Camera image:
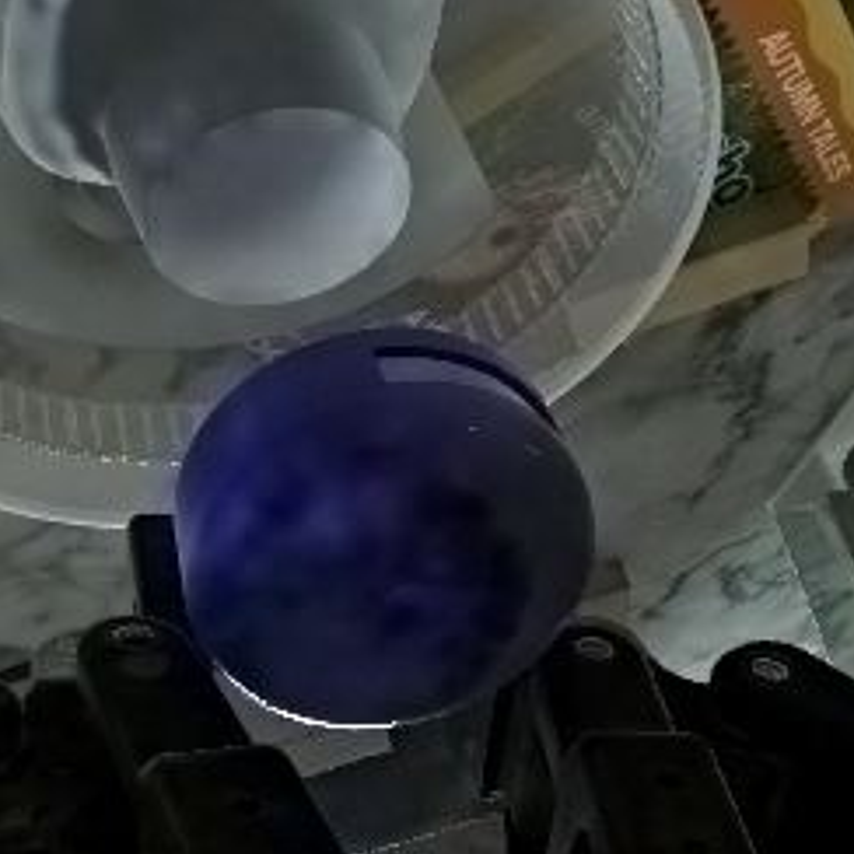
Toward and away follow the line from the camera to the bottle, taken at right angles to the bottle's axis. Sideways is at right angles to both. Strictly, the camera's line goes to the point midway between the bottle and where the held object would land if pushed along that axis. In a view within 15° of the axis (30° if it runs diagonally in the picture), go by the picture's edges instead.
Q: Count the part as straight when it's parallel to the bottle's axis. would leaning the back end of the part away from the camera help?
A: yes
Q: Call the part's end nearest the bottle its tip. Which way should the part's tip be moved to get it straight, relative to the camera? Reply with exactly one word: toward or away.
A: toward
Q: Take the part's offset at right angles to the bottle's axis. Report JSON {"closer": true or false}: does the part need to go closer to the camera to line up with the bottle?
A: {"closer": true}
